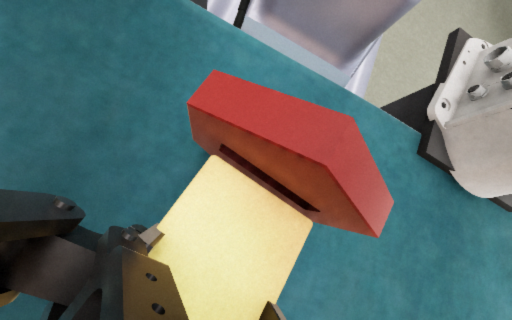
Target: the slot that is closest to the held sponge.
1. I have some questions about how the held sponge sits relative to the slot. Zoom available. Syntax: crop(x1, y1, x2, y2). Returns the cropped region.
crop(130, 60, 390, 320)
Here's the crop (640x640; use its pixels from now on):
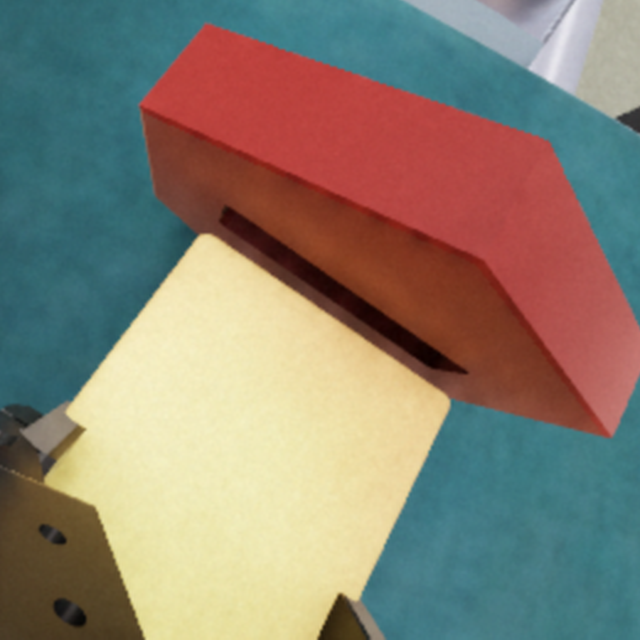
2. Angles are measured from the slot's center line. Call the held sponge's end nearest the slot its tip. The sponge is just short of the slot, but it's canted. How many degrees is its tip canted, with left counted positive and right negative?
+2°
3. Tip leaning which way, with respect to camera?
Away from the camera.
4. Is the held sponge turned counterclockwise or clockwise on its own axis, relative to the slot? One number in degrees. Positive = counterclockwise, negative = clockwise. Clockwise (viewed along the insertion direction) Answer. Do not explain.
0
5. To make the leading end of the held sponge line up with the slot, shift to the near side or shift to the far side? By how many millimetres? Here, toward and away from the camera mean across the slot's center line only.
Can't tell exactly from this view: probably between 2.0 mm to the near side and 10.0 mm to the far side. A closer look or another angle would help.
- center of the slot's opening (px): [339, 295]
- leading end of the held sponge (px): [320, 321]
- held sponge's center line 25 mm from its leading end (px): [263, 417]
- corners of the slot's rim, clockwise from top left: [225, 203], [473, 375], [431, 368], [218, 222]
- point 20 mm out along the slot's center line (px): [294, 366]
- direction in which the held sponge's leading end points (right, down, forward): [0.49, -0.78, 0.38]
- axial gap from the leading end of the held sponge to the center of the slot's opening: 8.2 mm
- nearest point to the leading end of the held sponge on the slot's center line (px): [321, 323]
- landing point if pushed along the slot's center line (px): [338, 292]
